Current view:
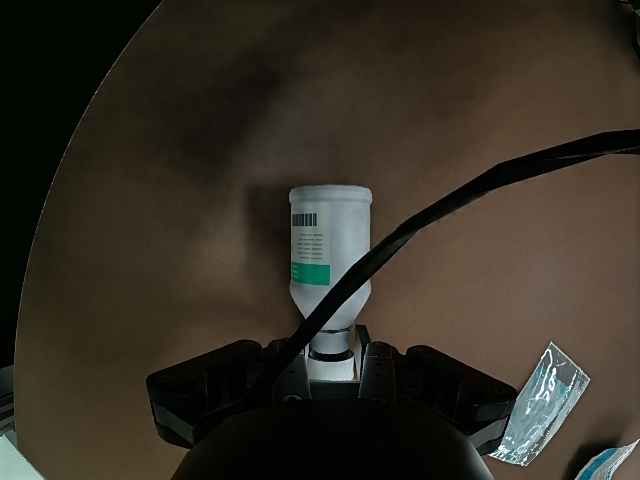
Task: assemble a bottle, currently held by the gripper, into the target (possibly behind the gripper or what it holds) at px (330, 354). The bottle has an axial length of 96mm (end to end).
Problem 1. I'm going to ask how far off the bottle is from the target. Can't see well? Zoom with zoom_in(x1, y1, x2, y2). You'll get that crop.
zoom_in(230, 180, 430, 380)
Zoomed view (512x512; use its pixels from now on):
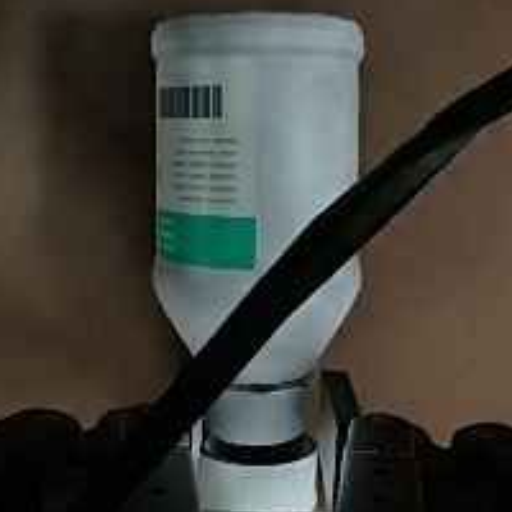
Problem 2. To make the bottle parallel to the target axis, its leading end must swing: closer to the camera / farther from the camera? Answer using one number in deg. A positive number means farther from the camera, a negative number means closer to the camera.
-5
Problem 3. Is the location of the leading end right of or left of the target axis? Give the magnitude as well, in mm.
left, 0.5 mm
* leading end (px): (255, 427)
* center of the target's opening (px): (257, 445)
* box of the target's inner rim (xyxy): [204, 429, 309, 463]
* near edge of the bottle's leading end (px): (255, 447)
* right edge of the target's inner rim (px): (309, 445)
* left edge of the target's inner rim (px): (204, 444)
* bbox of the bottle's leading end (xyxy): [206, 410, 304, 447]
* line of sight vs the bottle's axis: 68 degrees
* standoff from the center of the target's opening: 5.7 mm
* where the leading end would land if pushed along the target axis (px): (255, 449)
